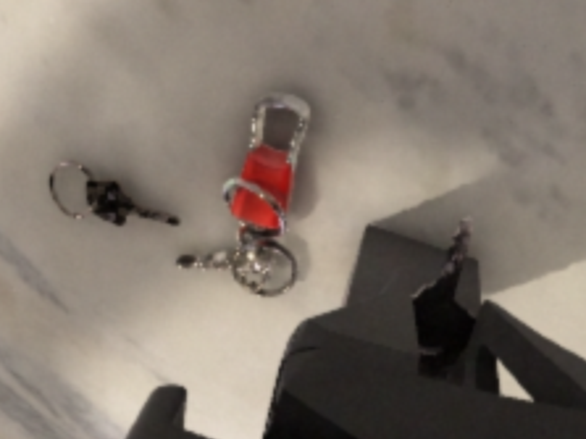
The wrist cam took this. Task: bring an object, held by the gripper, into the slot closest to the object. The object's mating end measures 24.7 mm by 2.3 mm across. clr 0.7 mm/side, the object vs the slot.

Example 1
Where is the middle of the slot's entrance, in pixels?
(408, 364)

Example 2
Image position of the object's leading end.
(419, 362)

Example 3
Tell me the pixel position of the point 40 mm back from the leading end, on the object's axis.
(463, 237)

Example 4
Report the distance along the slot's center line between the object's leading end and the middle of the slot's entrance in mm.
2.4 mm

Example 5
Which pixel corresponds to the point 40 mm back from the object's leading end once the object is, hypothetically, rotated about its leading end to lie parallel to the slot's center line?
(469, 258)

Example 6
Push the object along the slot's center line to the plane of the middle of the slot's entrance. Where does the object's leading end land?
(417, 367)

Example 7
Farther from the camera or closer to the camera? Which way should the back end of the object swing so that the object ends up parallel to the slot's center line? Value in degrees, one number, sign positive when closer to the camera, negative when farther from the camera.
20

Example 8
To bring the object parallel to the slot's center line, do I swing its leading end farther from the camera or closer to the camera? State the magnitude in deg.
farther, 20°

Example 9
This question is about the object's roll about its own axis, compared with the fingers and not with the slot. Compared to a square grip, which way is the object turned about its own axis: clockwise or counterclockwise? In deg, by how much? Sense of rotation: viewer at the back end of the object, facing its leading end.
clockwise, 1°

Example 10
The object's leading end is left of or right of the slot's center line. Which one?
right

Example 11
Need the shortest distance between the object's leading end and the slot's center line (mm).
2.7 mm
